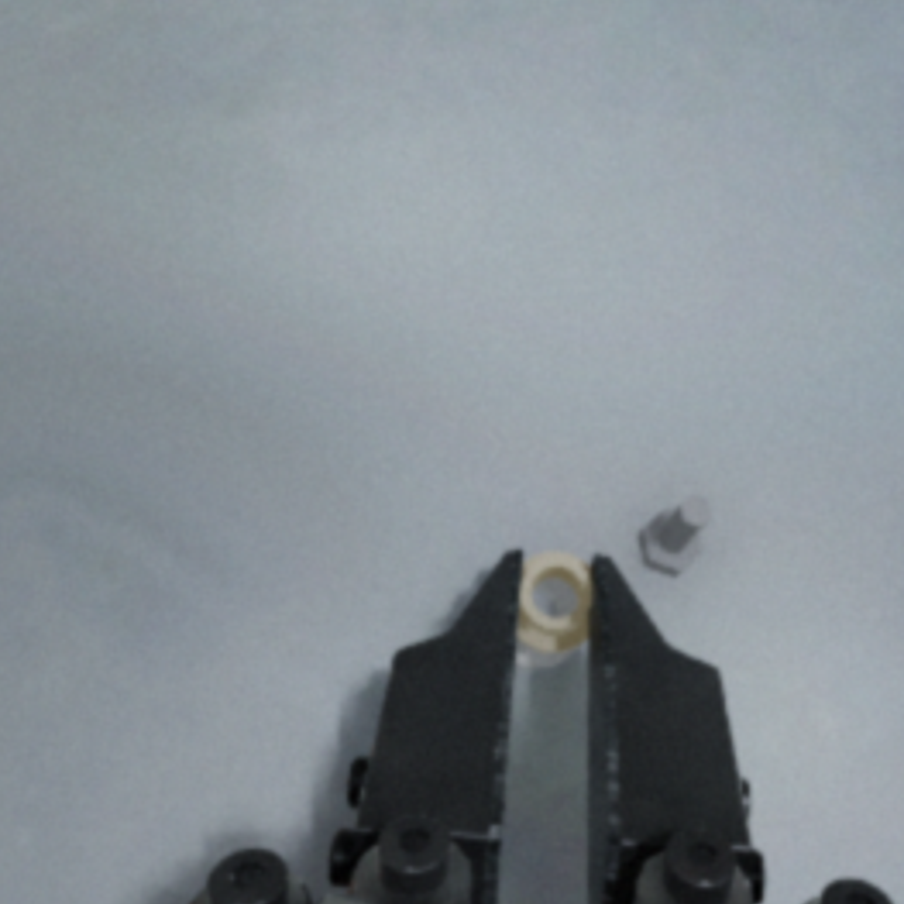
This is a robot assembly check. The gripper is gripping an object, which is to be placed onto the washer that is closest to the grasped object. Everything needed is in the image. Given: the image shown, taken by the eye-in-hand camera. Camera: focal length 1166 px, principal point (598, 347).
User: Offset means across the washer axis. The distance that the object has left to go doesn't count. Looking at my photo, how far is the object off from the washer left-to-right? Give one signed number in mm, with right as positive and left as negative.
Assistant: +1.5 mm
